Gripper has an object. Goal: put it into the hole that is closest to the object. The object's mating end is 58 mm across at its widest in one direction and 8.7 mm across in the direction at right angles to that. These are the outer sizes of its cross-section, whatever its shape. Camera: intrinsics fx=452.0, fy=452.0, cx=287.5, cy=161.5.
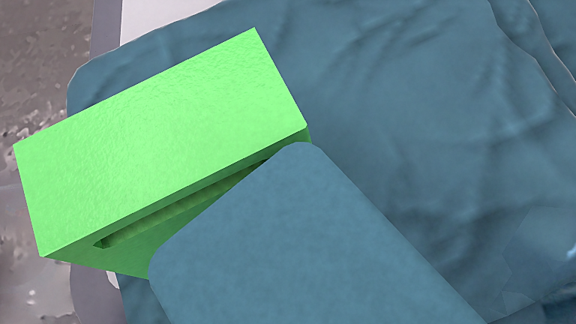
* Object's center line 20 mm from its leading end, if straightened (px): [254, 266]

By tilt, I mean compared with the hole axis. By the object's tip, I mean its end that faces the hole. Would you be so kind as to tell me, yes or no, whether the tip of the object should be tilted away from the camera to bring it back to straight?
No

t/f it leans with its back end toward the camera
true
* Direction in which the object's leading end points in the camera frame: [-0.58, -0.66, 0.47]
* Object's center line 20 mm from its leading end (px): [266, 255]

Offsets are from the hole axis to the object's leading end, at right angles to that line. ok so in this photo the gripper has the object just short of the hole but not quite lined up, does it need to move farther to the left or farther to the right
farther to the left
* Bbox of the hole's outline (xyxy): [92, 158, 274, 248]
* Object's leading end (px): [226, 200]

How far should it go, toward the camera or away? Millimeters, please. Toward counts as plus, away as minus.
-12.8 mm

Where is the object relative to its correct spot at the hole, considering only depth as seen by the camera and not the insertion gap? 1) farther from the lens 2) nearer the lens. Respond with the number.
2
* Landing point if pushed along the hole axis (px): [214, 173]
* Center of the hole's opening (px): [185, 203]
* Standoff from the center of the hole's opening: 0.89 cm

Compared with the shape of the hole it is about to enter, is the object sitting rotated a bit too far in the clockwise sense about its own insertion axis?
No
